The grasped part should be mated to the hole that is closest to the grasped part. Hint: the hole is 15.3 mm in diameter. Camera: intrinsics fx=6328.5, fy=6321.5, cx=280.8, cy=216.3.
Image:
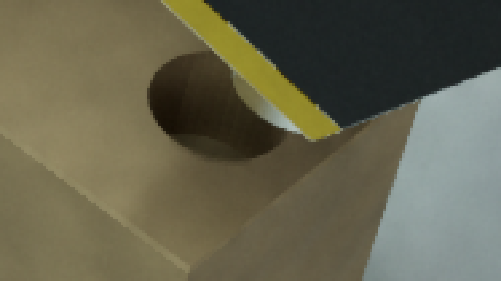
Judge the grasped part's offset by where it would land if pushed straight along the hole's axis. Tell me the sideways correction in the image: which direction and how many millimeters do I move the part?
Left, 7.2 mm

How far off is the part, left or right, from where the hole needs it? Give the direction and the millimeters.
7.2 mm right

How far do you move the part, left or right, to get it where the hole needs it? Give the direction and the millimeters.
7.2 mm left

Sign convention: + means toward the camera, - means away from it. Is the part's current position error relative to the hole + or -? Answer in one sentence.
The error is +.

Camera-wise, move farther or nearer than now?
Farther

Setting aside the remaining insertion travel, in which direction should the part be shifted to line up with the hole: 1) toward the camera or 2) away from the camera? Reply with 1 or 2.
2
